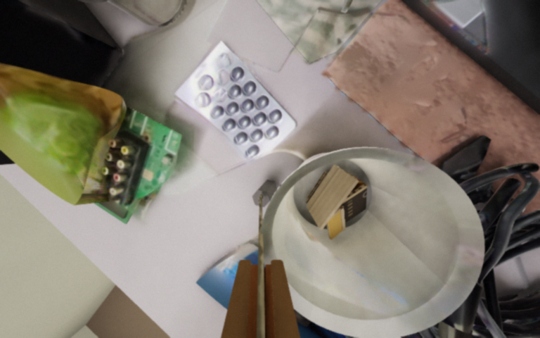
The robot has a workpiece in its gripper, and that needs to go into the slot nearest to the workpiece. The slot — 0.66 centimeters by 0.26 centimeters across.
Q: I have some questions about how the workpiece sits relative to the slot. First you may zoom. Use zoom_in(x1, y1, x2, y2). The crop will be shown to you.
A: zoom_in(190, 140, 290, 240)
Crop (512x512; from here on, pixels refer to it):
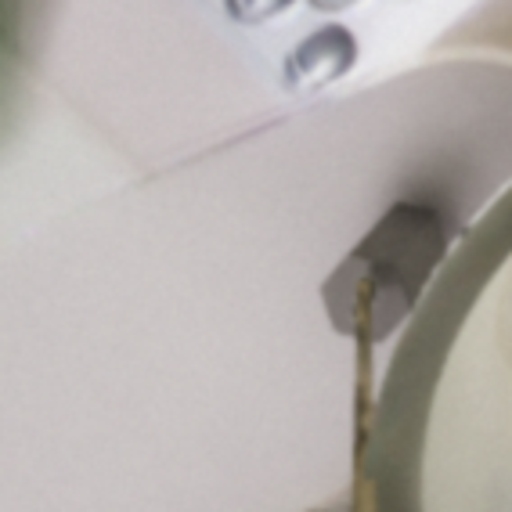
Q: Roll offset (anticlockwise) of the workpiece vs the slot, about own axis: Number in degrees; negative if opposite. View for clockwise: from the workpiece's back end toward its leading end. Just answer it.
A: 9
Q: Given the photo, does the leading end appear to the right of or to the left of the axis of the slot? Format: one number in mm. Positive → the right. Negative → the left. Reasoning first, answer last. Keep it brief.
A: Leading end at (363, 284), slot at (364, 299)
Gap along the axis ≈ 1.7 mm
Pushed straight in, it lands at (366, 281)
Its miss has a component of 1.6 px to the right
Scale that way ≈ 6.34 px/mm
Offset = 1.6 / 6.34 = 0.3 mm
Final answer: 0.3
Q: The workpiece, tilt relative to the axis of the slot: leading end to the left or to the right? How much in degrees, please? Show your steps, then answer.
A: Leading end at (363, 284)
50 mm back along its center line: (362, 482)
If it were straight, that would be at (244, 437)
The difference has a component of 113.4 px to the right
At about 9.83 px/mm, that's 113.4 / 9.83 = 11.5 mm
Its back end leans asin(11.5 / 50) = 13° that way, so its leading end points to the left
Final answer: Left, 13°
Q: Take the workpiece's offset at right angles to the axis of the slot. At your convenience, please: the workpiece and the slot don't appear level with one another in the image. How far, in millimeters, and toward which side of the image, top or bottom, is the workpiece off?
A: Toward the top, 3.0 mm
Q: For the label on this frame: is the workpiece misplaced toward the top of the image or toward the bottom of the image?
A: Top
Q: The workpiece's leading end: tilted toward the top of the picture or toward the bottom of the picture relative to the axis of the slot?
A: Up
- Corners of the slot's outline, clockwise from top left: (360, 277), (376, 281), (369, 321), (352, 317)
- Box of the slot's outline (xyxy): [352, 277, 376, 321]
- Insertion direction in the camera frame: [0.18, -0.15, 0.97]
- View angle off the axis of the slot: 23°
